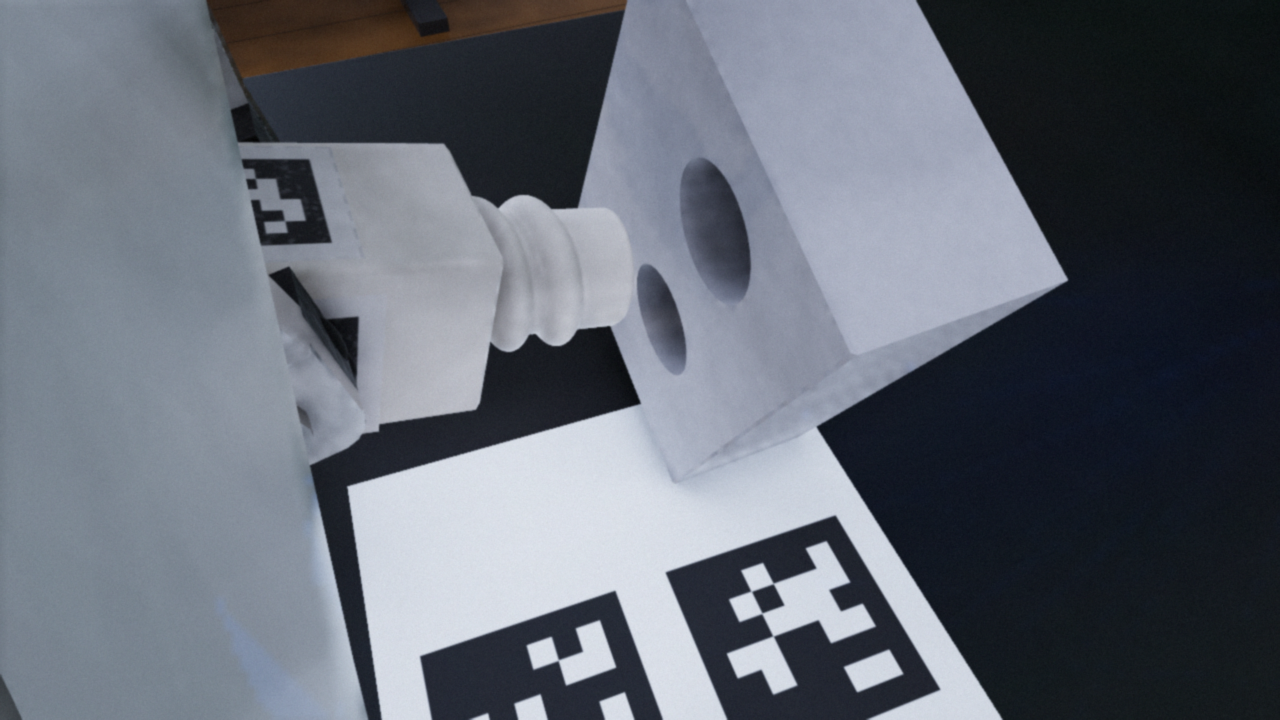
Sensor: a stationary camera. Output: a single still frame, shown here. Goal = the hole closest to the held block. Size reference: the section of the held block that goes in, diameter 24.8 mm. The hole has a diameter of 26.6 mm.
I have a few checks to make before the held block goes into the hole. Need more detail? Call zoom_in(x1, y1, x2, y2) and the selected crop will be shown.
zoom_in(160, 0, 780, 620)
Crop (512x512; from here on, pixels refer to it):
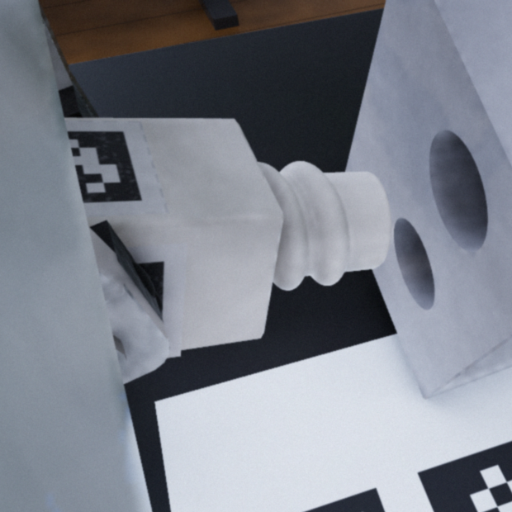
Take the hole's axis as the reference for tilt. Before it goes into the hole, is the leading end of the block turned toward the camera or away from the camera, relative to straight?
away
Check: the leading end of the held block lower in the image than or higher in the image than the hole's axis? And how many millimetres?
1 mm lower
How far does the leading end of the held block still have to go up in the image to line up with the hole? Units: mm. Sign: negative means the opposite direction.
1
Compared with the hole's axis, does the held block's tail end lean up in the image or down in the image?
up
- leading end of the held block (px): [370, 220]
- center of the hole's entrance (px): [456, 192]
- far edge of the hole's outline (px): [434, 198]
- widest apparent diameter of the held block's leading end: 97 px
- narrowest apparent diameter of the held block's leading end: 42 px
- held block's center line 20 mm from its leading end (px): [277, 227]
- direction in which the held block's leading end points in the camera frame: [0.88, -0.12, 0.46]
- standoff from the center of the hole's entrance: 20 mm
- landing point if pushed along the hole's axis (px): [456, 195]
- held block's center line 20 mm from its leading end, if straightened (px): [277, 247]
